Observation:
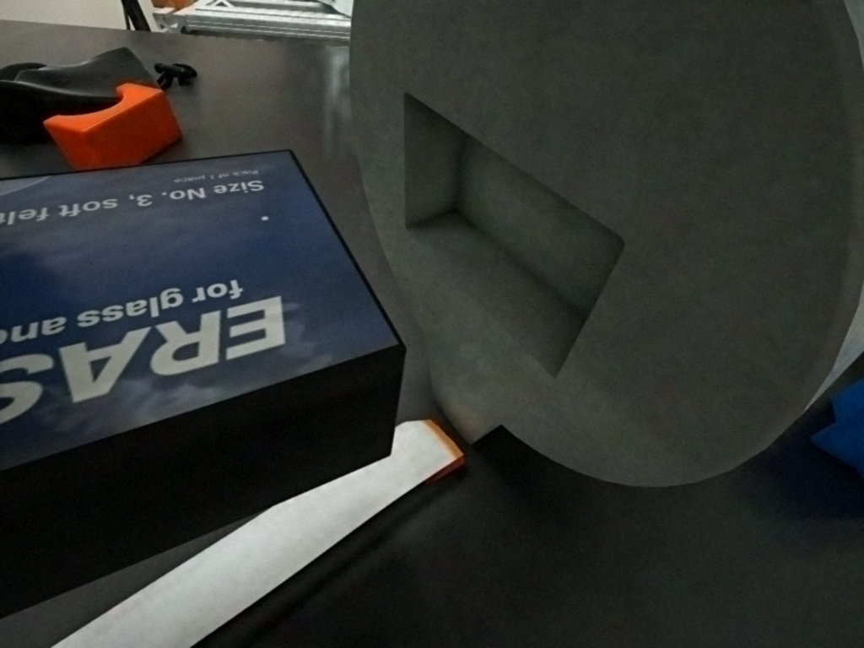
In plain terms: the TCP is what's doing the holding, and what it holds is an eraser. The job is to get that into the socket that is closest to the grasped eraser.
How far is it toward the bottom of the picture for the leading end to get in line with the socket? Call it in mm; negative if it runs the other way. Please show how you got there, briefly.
Leading end at (340, 293), socket at (478, 232)
Gap along the axis ≈ 31.1 mm
Pushed straight in, it lands at (476, 235)
Its miss has a component of 2.5 px toward the bottom of the picture
Scale that way ≈ 4.91 px/mm
Offset = 2.5 / 4.91 = 0.5 mm
Answer: -0.5

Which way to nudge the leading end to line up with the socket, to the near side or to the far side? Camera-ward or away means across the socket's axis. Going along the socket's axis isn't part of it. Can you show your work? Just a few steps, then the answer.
Leading end at (340, 293), socket at (478, 232)
Gap along the axis ≈ 31.1 mm
Pushed straight in, it lands at (476, 235)
Its miss has a component of 2.6 px to the far side
Scale that way ≈ 2.69 px/mm
Offset = 2.6 / 2.69 = 1.0 mm
Answer: Near side

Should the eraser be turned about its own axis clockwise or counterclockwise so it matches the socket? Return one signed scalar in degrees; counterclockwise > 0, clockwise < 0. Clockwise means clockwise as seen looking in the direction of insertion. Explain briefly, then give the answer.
Across its leading end, its midline runs from (300, 213) to (400, 412)
Matched to the socket, that would run from (300, 214) to (400, 412)
So it's rolled about 0°
Answer: 0

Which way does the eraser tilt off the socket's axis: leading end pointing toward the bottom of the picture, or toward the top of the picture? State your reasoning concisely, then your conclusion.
Leading end at (340, 293)
30 mm back along its center line: (146, 339)
If it were straight, that would be at (159, 370)
The difference has a component of 33.7 px toward the top of the picture
At about 6.81 px/mm, that's 33.7 / 6.81 = 4.9 mm
Its tail end leans asin(4.9 / 30) = 9° that way, so its leading end points toward the bottom of the picture
Answer: Down

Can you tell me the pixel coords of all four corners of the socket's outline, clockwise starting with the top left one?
(402, 88), (627, 240), (556, 380), (405, 228)

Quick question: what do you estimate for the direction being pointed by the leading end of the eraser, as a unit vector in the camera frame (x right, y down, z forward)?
[0.88, -0.26, 0.40]

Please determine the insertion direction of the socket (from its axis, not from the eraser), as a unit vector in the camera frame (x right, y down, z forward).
[0.83, -0.41, 0.38]
